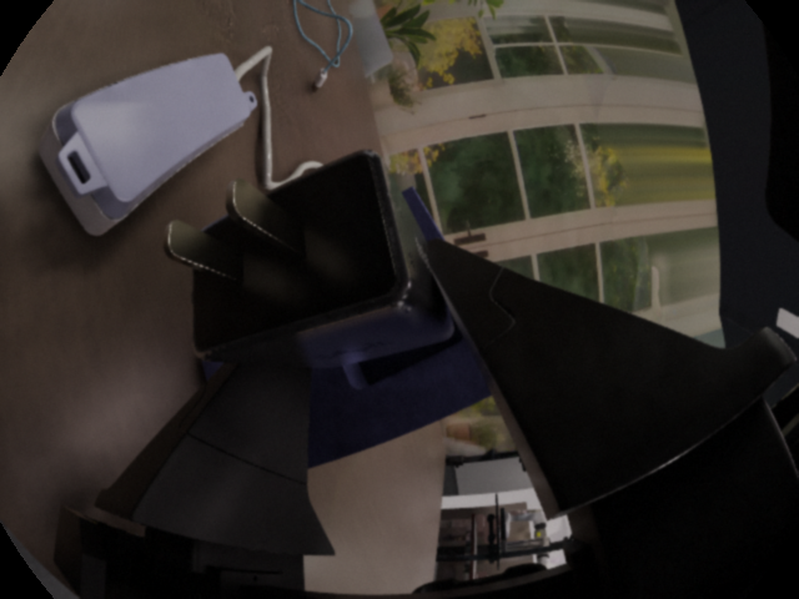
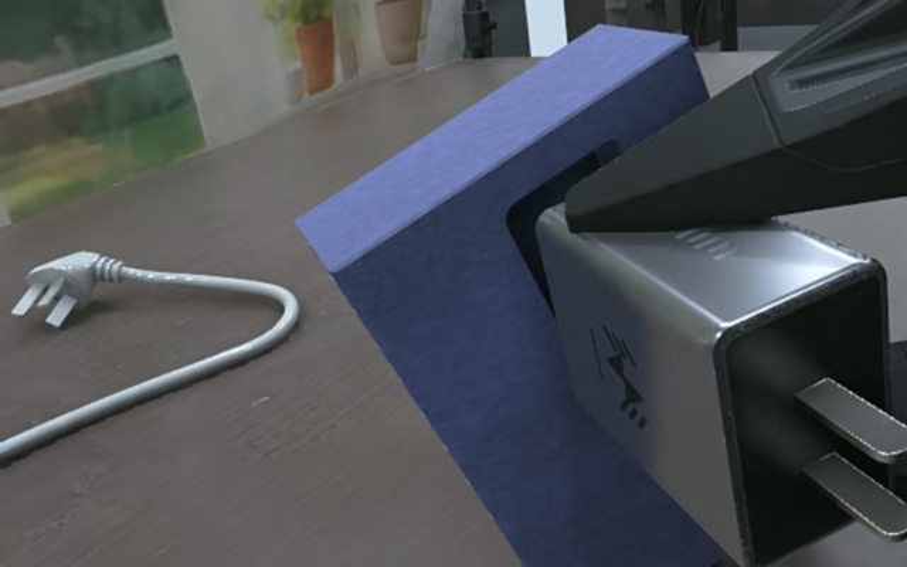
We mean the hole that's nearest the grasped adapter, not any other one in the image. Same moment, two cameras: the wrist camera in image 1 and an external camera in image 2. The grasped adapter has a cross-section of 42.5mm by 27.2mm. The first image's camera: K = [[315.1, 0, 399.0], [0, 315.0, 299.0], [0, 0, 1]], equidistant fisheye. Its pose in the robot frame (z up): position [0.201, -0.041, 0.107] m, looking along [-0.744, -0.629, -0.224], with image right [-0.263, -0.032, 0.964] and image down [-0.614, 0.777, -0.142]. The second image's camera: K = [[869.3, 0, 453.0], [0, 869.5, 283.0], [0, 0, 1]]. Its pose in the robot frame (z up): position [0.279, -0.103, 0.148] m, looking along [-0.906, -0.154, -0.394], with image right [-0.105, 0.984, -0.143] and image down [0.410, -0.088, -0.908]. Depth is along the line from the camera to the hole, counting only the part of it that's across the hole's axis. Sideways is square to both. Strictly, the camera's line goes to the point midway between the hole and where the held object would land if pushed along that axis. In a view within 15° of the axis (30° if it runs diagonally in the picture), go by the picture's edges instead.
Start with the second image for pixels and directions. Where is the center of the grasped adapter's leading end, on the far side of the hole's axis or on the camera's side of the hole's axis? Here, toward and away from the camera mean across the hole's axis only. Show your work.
The second image: leading end at [618, 289], hole at [603, 261]
The first image: leading end at [378, 312], hole at [391, 329]
Let g be the gap along the axis, d the offset away from the second image's camera, and s the offset downward in the second image
s ≈ 3.0 mm
In the second image it looks 5.2 mm out along the axis: 0.58 g + 0.81 d - 0.01 s = 5.2
In the first image it looks -3.3 mm across the axis (down is positive): 0.96 d - 0.26 s = -3.3
Solving: g = 12.7 mm, d = -2.6 mm
Answer: Camera's side

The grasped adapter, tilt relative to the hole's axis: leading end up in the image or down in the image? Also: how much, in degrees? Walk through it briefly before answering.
Leading end at [618, 289]
50 mm back along its center line: [804, 421]
If it were straight, that would be at [808, 412]
The difference has a component of 9.2 px down in the image
At about 7.39 px/mm, that's 9.2 / 7.39 = 1.2 mm
Its rear end leans asin(1.2 / 50) = 1° that way, so its leading end points up in the image
Answer: Up, 1 degree

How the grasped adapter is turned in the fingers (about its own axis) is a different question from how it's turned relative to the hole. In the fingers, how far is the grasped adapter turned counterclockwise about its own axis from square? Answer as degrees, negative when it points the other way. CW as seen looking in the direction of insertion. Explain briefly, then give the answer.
Across its leading end, its midline runs from [554, 317] to [680, 262]
Square in the fingers, that would run from [555, 323] to [679, 257]
So it's rolled about 5° clockwise
Answer: -5

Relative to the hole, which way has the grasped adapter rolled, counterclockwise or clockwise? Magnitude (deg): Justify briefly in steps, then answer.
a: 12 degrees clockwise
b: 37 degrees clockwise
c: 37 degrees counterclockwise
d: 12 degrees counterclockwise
Across its leading end, its midline runs from [554, 317] to [680, 262]
Matched to the hole, that would run from [558, 330] to [677, 250]
So it's rolled about 12° clockwise
Answer: a
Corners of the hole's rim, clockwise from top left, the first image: [324, 321], [430, 264], [468, 337], [353, 392]
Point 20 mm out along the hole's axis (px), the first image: [372, 321]
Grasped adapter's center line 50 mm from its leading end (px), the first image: [276, 259]
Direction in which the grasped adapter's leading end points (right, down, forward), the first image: [0.27, 0.21, 0.94]
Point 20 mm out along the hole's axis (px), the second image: [658, 295]
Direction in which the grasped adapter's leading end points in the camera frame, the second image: [-0.34, -0.35, 0.87]
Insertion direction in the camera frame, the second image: [-0.35, -0.33, 0.88]
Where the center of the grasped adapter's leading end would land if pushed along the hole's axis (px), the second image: [585, 268]
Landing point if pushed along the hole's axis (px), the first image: [389, 318]

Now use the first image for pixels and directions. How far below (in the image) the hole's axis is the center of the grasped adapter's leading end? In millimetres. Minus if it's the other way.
-3.1

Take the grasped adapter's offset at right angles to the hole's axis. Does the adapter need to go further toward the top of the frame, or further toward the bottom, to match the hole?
Further toward the bottom
